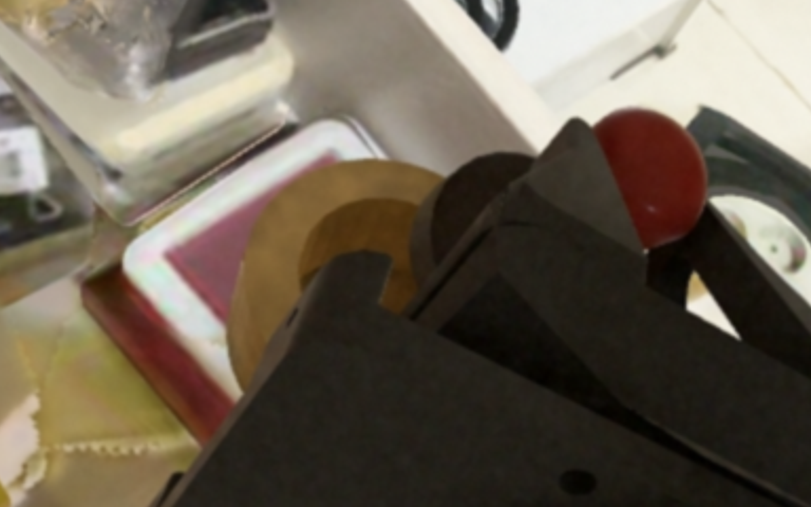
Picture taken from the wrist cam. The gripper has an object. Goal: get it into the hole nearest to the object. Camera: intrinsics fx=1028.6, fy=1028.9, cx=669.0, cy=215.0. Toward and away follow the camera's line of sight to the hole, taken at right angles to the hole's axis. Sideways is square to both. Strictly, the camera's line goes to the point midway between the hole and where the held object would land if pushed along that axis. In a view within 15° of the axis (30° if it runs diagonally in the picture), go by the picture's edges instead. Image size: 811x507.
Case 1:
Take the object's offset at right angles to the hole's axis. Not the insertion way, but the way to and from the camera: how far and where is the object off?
4.4 mm too close to the camera
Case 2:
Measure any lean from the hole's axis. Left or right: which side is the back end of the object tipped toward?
Right
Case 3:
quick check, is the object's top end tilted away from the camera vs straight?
no
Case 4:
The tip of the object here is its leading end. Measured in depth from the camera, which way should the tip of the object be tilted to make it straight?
Toward the camera
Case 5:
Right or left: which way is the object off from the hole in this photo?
It's off to the right.
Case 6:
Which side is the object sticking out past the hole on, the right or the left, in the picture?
right
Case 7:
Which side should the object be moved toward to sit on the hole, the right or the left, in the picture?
left
